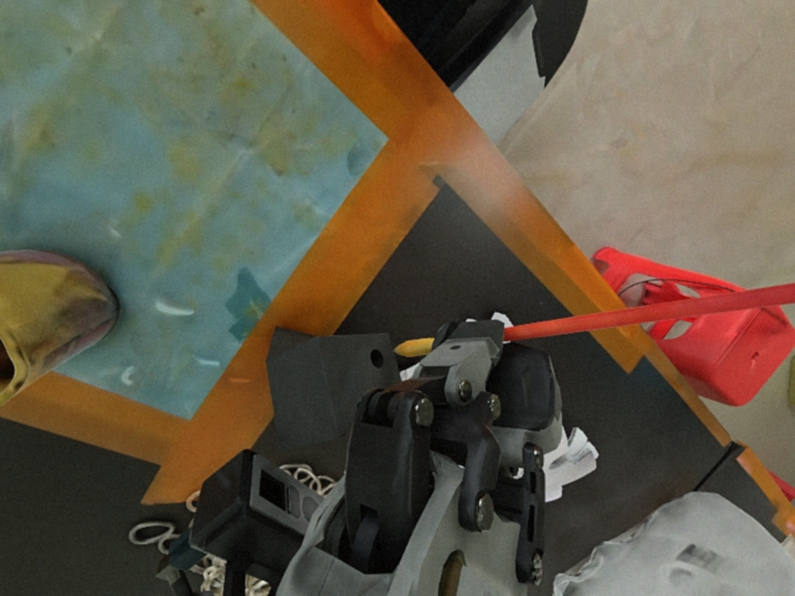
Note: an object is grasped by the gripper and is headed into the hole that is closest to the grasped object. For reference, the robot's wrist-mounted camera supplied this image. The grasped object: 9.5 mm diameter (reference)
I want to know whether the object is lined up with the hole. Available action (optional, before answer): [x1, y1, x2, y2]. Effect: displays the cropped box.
[330, 310, 440, 420]
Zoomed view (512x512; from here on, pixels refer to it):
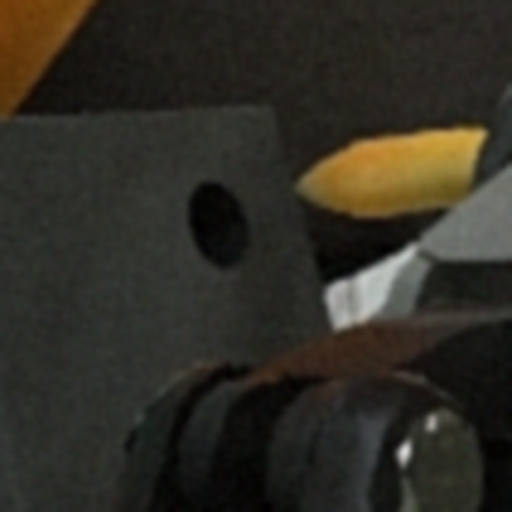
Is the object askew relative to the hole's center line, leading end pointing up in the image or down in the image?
up
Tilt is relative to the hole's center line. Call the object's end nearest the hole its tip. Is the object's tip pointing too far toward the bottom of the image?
No
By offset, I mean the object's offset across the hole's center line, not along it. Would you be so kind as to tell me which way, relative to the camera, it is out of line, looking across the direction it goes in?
Away from the camera
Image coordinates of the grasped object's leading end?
[295, 189]
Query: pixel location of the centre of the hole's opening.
[219, 225]
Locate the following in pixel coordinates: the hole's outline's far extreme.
[245, 215]
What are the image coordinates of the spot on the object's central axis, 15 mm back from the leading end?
[391, 175]
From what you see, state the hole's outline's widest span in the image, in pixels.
92
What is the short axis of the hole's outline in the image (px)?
57
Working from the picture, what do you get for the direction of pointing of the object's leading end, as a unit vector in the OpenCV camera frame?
[-0.79, 0.21, 0.57]
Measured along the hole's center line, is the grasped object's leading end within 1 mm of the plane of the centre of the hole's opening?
no
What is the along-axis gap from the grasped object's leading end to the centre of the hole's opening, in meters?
0.0059
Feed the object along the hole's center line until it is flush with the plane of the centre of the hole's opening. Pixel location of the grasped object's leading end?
[261, 202]
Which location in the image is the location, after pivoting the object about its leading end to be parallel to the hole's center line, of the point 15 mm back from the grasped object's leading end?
[388, 153]
